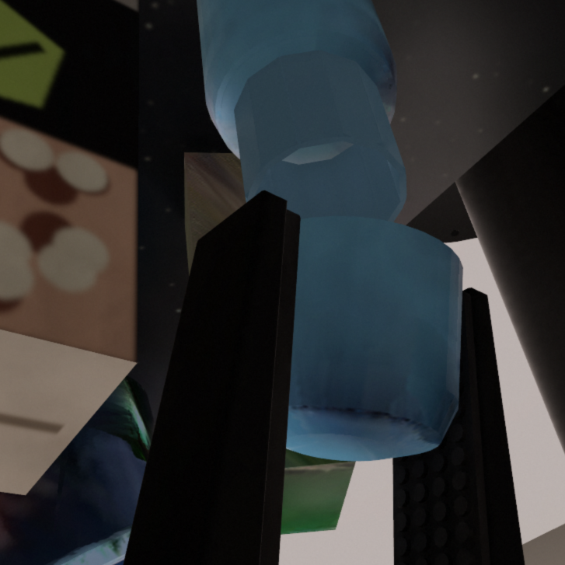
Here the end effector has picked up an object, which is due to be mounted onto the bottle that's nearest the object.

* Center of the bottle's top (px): [328, 200]
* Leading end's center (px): [356, 268]
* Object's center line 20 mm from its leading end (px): [346, 374]
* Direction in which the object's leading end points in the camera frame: [0.07, -0.87, 0.48]
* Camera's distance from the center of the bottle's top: 16.1 cm
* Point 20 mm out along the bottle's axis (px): [346, 274]
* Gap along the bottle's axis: 20 mm
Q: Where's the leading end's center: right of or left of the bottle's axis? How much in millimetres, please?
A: 2 mm right
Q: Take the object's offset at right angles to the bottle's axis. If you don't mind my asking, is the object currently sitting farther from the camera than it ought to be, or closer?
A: closer
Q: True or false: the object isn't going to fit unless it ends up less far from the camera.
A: False
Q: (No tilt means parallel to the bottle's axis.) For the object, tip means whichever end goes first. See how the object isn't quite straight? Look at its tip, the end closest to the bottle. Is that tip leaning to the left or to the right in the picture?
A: Right
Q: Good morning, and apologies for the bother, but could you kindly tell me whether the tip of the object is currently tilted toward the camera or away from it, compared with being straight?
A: Toward
